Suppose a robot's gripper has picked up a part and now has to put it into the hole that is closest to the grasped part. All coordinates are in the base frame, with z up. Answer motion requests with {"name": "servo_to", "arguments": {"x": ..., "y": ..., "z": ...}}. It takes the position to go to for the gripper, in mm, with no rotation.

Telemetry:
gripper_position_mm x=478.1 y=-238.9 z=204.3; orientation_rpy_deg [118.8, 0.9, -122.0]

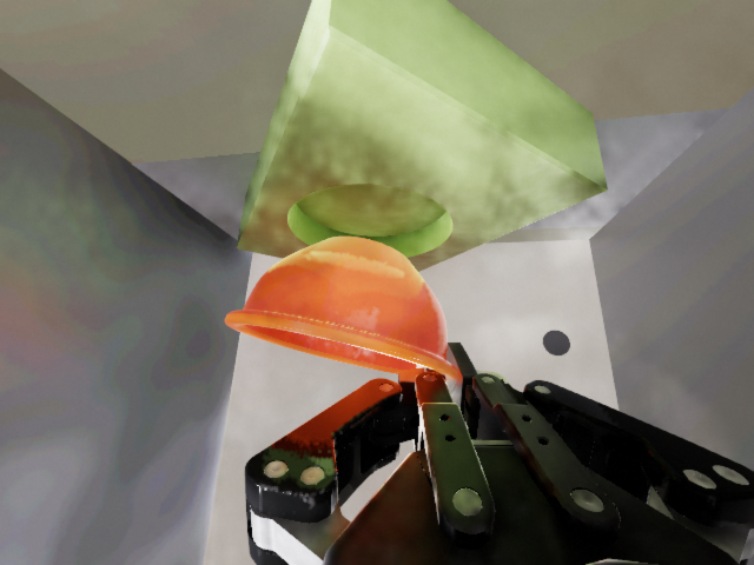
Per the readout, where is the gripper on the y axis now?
-238.9 mm
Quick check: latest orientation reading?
[118.8, 0.9, -122.0]
